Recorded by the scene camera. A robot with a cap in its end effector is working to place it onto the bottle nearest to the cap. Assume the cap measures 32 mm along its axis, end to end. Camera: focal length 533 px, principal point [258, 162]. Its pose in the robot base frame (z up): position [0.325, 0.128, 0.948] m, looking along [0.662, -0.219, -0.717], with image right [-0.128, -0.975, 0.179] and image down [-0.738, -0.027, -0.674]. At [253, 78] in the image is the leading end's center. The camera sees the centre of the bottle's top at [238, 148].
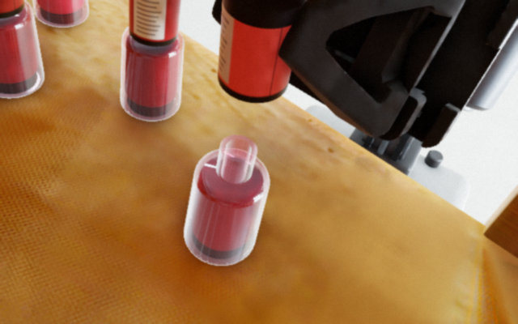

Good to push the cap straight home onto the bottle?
No. Tilt the cap's rear end 3° to the right and 4° further from the camera, pivoting on its leading end. Then push it straight on.
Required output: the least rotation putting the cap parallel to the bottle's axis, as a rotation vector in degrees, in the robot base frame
[4, 3, 0]
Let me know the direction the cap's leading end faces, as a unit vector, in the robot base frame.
[0.05, -0.07, -1.00]
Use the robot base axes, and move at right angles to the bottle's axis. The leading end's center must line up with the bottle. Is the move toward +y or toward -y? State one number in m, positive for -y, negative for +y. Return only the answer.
0.0002
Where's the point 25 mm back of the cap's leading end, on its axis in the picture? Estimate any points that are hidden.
[263, 7]
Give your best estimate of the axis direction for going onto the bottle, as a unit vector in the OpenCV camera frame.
[-0.18, 0.67, 0.72]
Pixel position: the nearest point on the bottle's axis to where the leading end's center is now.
[254, 79]
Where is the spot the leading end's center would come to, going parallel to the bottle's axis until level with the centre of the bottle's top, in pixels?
[238, 147]
